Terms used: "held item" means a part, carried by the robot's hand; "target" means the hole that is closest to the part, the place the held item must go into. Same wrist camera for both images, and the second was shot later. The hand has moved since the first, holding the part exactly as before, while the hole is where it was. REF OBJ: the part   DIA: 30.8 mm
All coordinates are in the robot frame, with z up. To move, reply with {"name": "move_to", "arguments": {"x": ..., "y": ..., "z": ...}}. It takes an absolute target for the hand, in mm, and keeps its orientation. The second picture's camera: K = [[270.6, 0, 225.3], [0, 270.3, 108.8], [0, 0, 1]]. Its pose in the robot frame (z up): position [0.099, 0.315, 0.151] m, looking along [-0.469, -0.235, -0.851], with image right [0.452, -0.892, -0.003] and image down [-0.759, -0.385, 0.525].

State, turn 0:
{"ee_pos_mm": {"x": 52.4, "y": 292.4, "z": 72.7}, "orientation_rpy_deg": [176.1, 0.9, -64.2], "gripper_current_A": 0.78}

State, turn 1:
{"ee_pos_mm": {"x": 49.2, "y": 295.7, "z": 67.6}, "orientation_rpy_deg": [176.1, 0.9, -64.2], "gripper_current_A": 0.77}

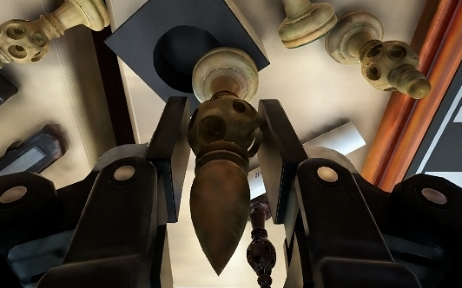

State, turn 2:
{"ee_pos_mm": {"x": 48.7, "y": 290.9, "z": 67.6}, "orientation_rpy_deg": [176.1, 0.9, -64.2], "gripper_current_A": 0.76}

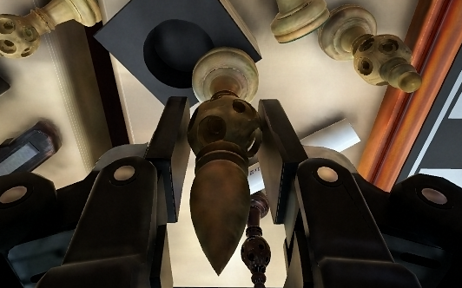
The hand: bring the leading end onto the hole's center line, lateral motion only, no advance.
{"name": "move_to", "arguments": {"x": 48.1, "y": 313.9, "z": 67.6}}
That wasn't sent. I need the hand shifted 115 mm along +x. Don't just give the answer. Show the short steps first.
Now at {"x": 48.7, "y": 290.9, "z": 67.6}
Move by {"x": 115.0, "y": 0.0, "z": 0.0}
x: 48.7 + 115.0 = 163.7
y: 290.9 + 0.0 = 290.9
z: 67.6 + 0.0 = 67.6
So: {"name": "move_to", "arguments": {"x": 163.7, "y": 290.9, "z": 67.6}}
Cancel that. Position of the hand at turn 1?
{"x": 49.2, "y": 295.7, "z": 67.6}
